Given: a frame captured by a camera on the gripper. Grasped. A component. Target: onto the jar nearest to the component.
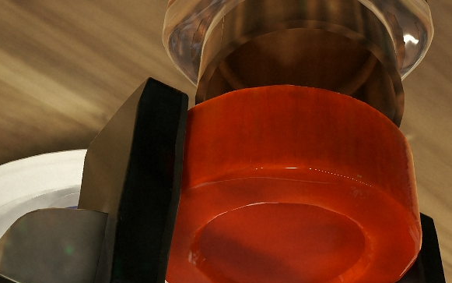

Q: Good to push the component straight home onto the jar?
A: Not yet. Swing the component's back end 9° toward the camera, pivoting on its leading end. Shift the component 3 mm right and 4 mm toward the camera. Then slide it straight on.
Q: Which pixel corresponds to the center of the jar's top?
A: (299, 112)
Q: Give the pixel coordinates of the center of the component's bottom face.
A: (281, 176)
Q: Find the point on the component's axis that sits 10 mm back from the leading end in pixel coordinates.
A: (281, 226)
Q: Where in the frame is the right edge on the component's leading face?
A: (412, 174)
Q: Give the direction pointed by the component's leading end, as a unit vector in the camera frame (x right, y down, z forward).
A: [0.02, -0.80, 0.59]
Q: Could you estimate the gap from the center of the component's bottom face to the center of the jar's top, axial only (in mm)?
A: 12 mm
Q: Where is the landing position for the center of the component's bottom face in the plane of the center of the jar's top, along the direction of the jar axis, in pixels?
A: (280, 130)
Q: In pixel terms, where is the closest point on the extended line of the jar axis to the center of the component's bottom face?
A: (300, 158)
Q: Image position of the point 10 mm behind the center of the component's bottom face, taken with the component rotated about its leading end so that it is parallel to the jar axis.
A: (281, 220)
